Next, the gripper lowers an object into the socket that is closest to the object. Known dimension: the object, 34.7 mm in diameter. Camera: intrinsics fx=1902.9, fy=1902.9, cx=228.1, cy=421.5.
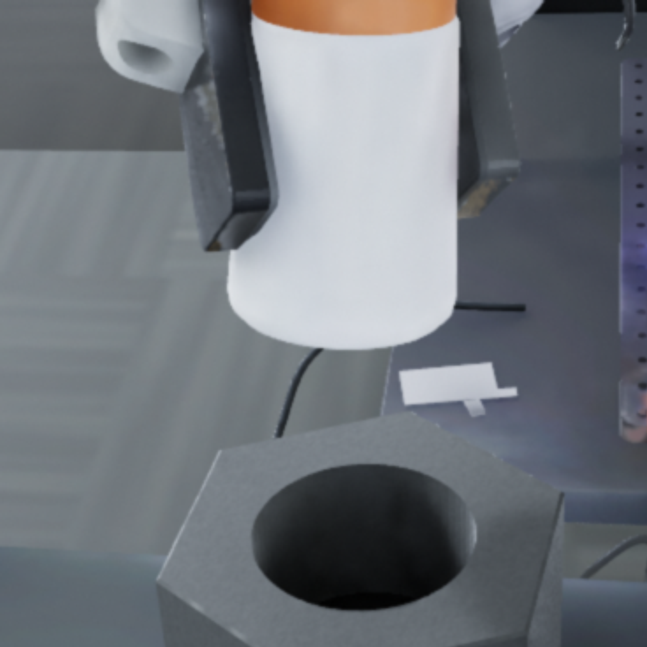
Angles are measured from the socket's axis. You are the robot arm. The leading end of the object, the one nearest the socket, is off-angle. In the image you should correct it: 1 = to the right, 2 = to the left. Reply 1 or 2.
1
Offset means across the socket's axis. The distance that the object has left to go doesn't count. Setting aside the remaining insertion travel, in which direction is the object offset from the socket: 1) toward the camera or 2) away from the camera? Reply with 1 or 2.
2
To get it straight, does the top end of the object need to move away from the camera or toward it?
Toward
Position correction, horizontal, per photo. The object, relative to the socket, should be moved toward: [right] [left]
Right
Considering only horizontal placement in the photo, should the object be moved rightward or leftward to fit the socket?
It should be moved rightward.
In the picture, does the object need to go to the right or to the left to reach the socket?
It needs to go to the right.
